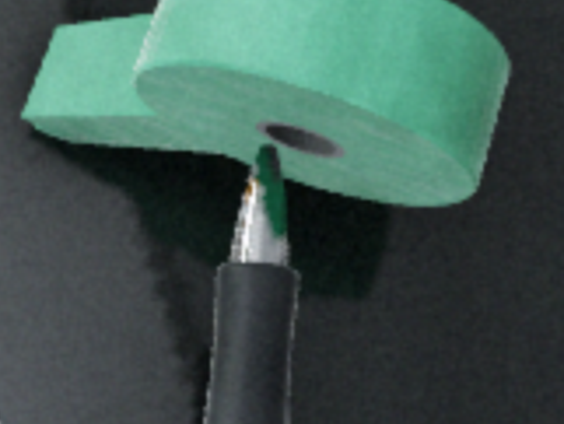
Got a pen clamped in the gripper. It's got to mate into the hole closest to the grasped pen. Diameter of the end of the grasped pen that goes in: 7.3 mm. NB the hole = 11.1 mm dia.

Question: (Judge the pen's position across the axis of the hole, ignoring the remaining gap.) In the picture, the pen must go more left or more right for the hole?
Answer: More right

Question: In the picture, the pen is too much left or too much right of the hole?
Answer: Too much left

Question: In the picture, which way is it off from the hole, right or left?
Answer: left

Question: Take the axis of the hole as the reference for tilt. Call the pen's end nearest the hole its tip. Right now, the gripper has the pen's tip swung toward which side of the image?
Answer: Left

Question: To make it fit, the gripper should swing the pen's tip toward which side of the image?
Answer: Right
